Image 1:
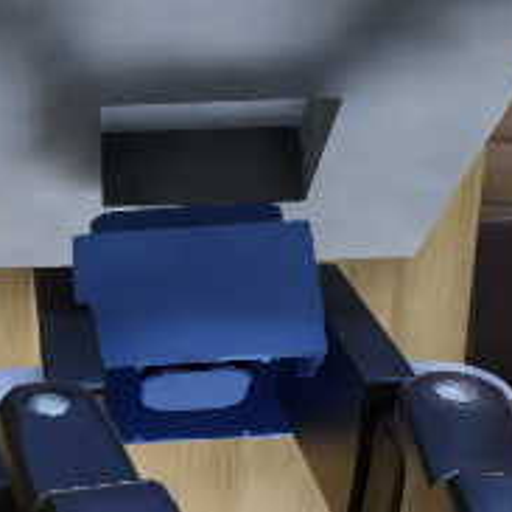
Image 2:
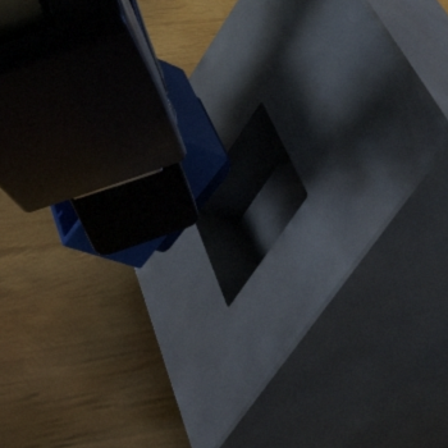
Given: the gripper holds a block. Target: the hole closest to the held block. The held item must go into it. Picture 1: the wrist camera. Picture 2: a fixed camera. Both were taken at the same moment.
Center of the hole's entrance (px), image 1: [211, 157]
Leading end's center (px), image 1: [182, 251]
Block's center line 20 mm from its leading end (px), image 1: [194, 378]
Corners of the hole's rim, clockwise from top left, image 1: [100, 106], [343, 97], [305, 201], [102, 207]
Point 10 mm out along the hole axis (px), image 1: [214, 219]
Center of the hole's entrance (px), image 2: [245, 202]
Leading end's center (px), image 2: [180, 173]
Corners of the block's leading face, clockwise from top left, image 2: [197, 91], [235, 167], [162, 259], [131, 179]
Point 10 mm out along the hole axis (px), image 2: [206, 192]
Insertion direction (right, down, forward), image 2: [0.77, 0.24, 0.59]
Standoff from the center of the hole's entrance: 15 mm
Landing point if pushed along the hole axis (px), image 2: [237, 189]
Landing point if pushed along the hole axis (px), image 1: [177, 160]
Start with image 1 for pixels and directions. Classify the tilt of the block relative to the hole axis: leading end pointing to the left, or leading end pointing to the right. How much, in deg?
Left, 2.6 degrees
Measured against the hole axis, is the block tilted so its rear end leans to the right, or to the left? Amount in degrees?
Right, 2.6 degrees
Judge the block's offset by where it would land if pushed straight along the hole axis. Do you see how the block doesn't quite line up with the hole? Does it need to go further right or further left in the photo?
It needs to go further right.
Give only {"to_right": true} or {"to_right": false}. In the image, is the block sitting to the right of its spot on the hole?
{"to_right": false}
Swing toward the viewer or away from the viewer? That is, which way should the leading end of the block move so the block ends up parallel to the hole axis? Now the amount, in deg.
Toward, 5.6 degrees
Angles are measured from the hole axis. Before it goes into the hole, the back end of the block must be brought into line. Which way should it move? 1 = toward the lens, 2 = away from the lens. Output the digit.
2
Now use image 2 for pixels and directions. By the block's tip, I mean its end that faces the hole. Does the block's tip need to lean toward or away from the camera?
It needs to lean toward the camera.
